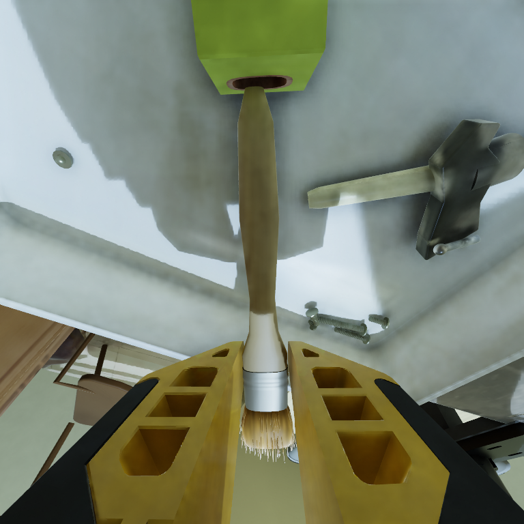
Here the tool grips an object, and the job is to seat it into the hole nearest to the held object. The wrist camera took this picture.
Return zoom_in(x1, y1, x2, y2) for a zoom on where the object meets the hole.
zoom_in(130, 0, 360, 230)
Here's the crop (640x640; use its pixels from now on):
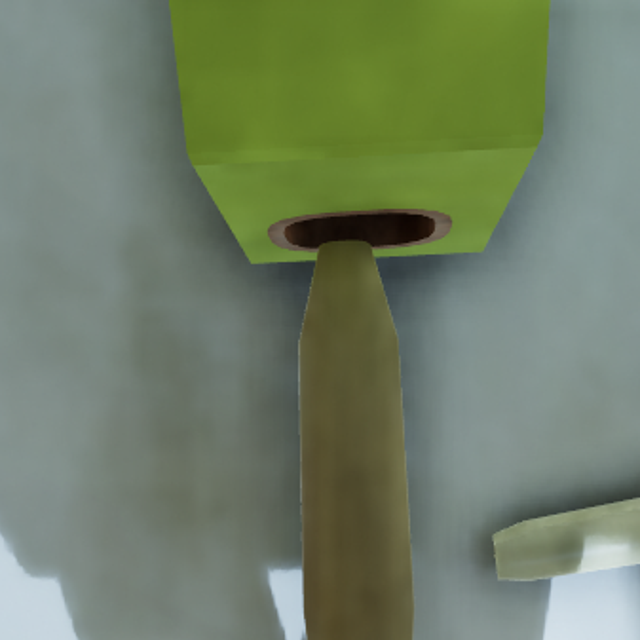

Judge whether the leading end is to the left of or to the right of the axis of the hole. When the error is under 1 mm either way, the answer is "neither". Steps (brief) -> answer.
Leading end at (345, 249), hole at (359, 232)
Gap along the axis ≈ 2.0 mm
Pushed straight in, it lands at (343, 223)
Its miss has a component of 15.5 px to the left
Scale that way ≈ 10.37 px/mm
Offset = 15.5 / 10.37 = 1.5 mm
So: Left

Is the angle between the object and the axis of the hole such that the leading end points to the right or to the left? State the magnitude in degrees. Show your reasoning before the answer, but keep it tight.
Leading end at (345, 249)
30 mm back along its center line: (357, 571)
If it were straight, that would be at (359, 568)
The difference has a component of 1.4 px to the left
At about 8.87 px/mm, that's 1.4 / 8.87 = 0.2 mm
Its back end leans asin(0.2 / 30) = 0° that way
So: 0°

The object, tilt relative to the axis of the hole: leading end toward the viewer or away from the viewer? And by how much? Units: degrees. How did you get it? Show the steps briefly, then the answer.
If it were straight, the object would be seen about 75° from end-on
It's seen about 71° from end-on
Its back end leans 75 - 71 = 4° toward the viewer, so its leading end points away from the viewer
So: 4° away

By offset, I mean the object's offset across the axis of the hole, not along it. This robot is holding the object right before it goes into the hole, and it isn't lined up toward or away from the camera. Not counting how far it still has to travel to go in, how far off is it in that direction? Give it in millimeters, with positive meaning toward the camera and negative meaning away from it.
+2.6 mm

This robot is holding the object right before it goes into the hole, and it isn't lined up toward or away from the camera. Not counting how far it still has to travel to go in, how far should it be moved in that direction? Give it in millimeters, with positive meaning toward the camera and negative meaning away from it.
-2.6 mm

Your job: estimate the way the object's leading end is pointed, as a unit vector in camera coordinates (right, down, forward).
[-0.04, -0.95, -0.32]
